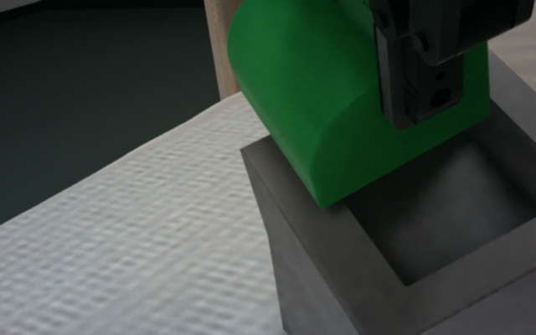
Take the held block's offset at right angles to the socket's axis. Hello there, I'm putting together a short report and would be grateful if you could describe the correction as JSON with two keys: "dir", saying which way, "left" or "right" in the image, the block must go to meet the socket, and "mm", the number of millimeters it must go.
{"dir": "right", "mm": 23.4}

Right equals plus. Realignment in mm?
23.4 mm

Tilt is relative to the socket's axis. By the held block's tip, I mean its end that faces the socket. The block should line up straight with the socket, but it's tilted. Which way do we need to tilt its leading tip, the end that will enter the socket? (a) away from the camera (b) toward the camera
b

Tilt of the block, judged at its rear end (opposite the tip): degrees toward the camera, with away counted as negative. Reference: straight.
2°

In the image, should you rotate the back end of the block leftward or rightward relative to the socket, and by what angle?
Rightward, 3°

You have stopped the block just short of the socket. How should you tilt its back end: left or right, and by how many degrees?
Right, 3°

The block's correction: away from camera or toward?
Toward the camera.

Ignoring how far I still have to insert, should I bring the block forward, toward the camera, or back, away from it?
I should bring it forward.

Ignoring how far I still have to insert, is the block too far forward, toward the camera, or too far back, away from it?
It's too far back.
